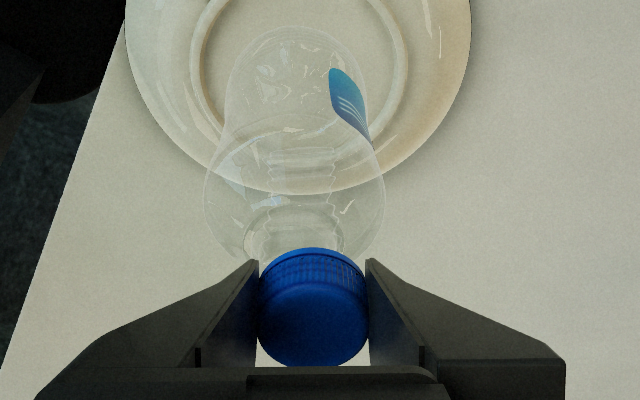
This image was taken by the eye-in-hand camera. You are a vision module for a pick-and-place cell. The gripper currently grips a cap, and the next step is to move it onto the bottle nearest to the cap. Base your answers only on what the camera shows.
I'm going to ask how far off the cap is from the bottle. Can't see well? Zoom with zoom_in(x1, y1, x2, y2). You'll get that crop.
zoom_in(200, 140, 420, 360)
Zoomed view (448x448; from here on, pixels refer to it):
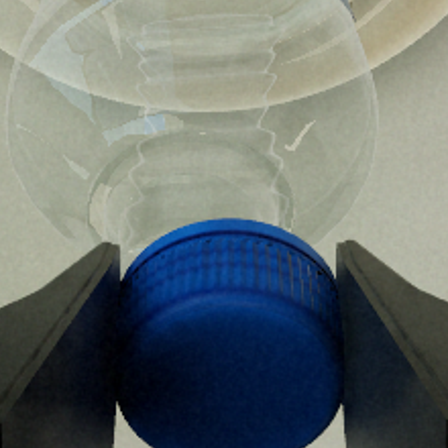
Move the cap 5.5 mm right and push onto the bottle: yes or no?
No. That move goes the wrong way. Tilt the cap's rear end 4° farther from the camera, pivoting on its leading end. Shift the cap 5.5 mm left. Then slide it straight on.
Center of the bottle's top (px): (189, 289)
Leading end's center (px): (228, 309)
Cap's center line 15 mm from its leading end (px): (230, 382)
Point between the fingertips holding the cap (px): (235, 284)
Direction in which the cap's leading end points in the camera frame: [-0.03, -0.51, 0.86]
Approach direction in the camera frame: [-0.02, -0.57, 0.82]
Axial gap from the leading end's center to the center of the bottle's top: 4.2 mm
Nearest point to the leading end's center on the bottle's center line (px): (189, 309)
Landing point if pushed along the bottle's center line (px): (228, 289)
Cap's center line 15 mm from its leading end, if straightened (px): (229, 389)
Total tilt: 4°
